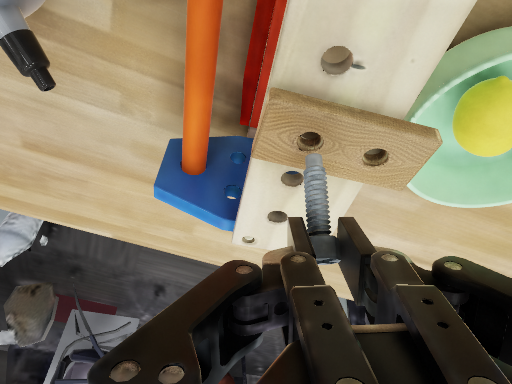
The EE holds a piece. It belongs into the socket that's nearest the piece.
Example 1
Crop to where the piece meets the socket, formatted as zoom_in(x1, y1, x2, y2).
zoom_in(230, 100, 370, 240)
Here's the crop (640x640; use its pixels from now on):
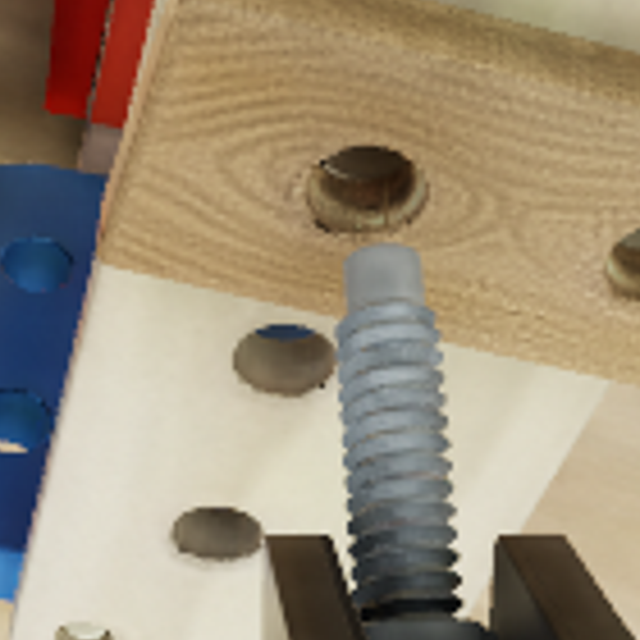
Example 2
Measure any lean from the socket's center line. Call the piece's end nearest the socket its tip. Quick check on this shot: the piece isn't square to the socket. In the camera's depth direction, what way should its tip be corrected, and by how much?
Away from the camera, 20°
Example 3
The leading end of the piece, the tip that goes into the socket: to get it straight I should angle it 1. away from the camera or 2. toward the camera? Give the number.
1
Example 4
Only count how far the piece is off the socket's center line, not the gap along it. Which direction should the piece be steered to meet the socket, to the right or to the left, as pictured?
It should be steered to the left.
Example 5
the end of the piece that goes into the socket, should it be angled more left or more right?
right
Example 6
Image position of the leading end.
(381, 258)
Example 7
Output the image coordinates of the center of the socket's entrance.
(364, 194)
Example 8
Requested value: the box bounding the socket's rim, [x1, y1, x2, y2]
[304, 148, 424, 237]
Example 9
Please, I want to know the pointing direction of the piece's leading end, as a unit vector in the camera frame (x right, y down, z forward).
[-0.01, -0.94, 0.35]
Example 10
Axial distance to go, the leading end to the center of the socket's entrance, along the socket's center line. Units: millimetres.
9 mm
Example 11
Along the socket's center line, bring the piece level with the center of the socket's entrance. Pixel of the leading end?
(379, 202)
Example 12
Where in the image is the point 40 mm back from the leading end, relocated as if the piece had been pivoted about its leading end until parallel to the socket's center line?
(392, 557)
